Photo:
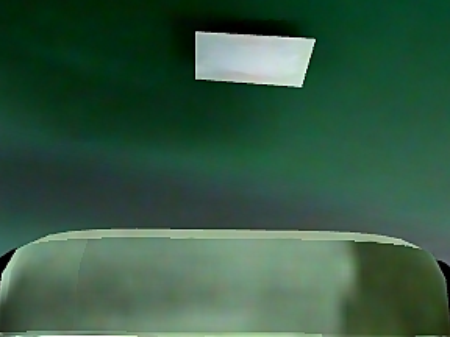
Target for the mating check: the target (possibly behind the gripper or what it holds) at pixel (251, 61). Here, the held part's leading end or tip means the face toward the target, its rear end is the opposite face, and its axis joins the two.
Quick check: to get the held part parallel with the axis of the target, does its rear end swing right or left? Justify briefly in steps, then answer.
Leading end at (225, 268)
10 mm back along its center line: (224, 335)
If it were straight, that would be at (220, 334)
The difference has a component of 4.2 px right
At about 6.14 px/mm, that's 4.2 / 6.14 = 0.7 mm
Its rear end leans asin(0.7 / 10) = 4° that way, so its leading end points left
=> Left
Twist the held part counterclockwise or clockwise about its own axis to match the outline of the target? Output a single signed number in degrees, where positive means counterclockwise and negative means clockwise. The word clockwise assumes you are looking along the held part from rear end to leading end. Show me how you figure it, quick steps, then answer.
Across its leading end, its midline runs from (66, 267) to (383, 270)
Matched to the target, that would run from (66, 267) to (383, 270)
So it's rolled about 0°
=> 0
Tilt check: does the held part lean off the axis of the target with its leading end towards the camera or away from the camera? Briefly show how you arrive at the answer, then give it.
If it were straight, the held part would be seen about 81° from end-on
It's seen about 85° from end-on
Its rear end leans 85 - 81 = 4° away from the camera, so its leading end points towards the camera
=> Towards
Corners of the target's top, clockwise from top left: (190, 31), (314, 41), (303, 87), (195, 79)
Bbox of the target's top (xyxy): [190, 31, 314, 87]
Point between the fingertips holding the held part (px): (227, 288)
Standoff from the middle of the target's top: 38.8 mm
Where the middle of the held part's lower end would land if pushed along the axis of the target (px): (243, 60)
